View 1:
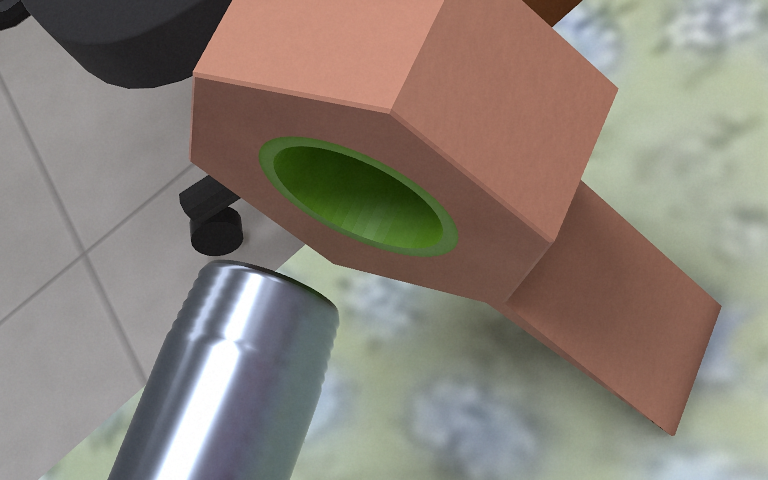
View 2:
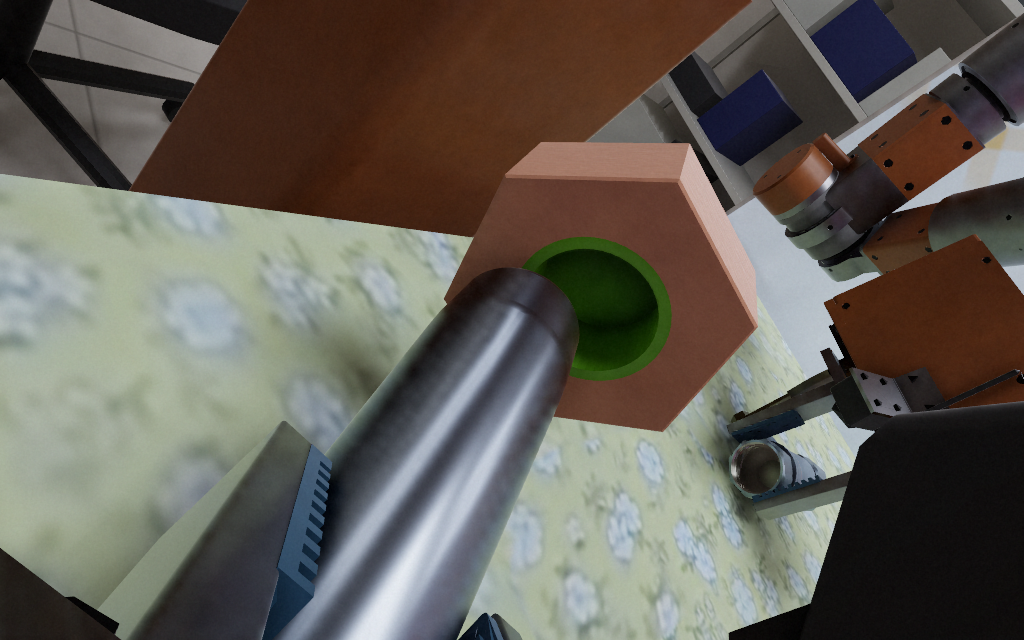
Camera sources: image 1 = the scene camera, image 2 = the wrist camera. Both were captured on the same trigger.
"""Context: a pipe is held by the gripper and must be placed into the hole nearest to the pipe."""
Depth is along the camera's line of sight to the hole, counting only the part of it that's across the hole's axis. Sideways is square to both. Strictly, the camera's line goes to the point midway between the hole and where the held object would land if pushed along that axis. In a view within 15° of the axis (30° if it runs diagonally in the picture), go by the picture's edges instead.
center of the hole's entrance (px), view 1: (357, 199)
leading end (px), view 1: (272, 290)
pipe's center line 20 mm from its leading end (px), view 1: (236, 383)
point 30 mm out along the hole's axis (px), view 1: (293, 331)
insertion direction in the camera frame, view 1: [0.40, -0.85, 0.36]
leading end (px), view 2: (520, 319)
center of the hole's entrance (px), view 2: (588, 312)
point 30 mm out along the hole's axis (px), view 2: (562, 373)
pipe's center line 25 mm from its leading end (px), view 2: (481, 383)
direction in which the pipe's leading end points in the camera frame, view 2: [0.34, -0.54, 0.77]
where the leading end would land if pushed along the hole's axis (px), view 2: (543, 282)
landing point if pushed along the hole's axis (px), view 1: (315, 204)
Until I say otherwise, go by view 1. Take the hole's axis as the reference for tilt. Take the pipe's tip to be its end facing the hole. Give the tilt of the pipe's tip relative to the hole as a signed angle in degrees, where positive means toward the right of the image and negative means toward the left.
-5°
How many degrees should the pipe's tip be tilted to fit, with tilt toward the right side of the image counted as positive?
5°
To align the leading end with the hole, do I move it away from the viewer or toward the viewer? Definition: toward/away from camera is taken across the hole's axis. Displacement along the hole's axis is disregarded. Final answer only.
toward
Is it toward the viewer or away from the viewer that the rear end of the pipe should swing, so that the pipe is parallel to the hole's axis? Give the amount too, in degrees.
toward, 2°
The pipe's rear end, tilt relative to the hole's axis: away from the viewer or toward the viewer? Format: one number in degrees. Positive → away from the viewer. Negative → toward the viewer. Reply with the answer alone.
2
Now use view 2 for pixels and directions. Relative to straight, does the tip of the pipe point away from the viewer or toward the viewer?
toward
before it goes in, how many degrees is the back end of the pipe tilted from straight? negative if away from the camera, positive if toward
-6°
